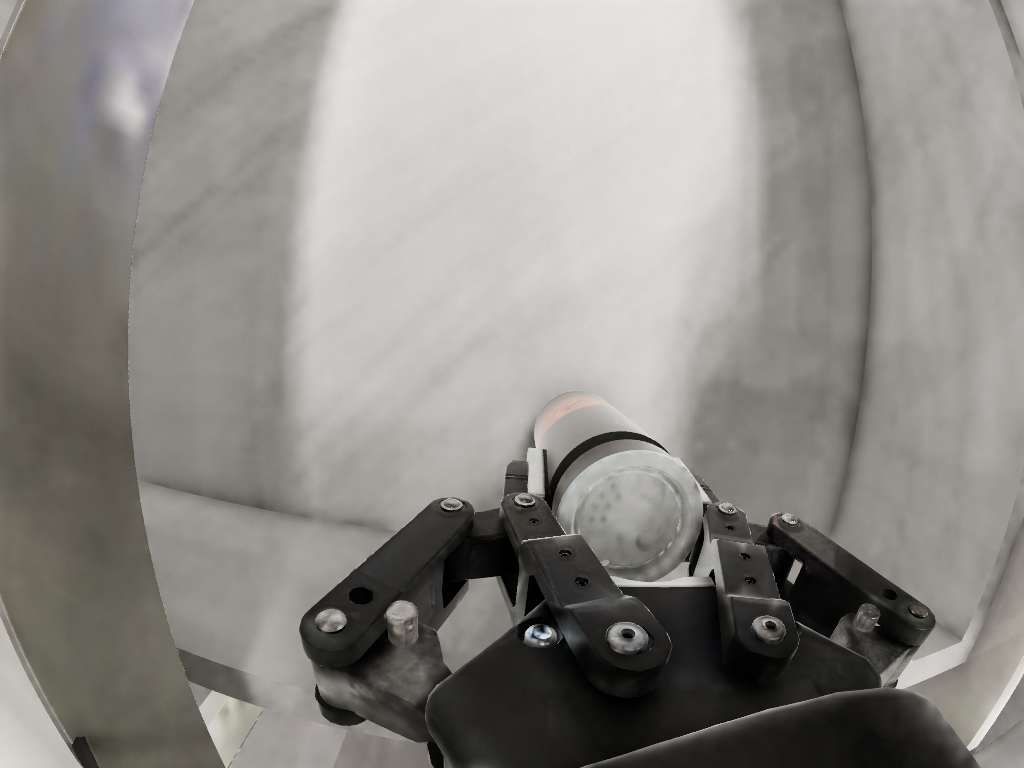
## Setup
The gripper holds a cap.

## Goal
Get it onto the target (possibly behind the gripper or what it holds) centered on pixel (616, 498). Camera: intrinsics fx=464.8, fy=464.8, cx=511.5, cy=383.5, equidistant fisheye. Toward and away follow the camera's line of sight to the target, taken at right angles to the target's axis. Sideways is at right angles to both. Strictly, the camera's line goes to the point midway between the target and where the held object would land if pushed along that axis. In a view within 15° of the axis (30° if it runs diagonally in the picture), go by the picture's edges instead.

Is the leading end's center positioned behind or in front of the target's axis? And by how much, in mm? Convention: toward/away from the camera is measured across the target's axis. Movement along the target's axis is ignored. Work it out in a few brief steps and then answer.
Leading end at (622, 507), target at (616, 498)
Gap along the axis ≈ 2.9 mm
Pushed straight on, it lands at (620, 503)
Its miss has a component of 6.3 px away from the viewer
Scale that way ≈ 3.04 px/mm
Offset = 6.3 / 3.04 = 2.1 mm
Answer: 2.1 mm behind

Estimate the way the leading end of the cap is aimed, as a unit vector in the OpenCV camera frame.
[0.02, -0.12, 0.99]

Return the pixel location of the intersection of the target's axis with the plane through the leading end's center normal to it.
(618, 501)
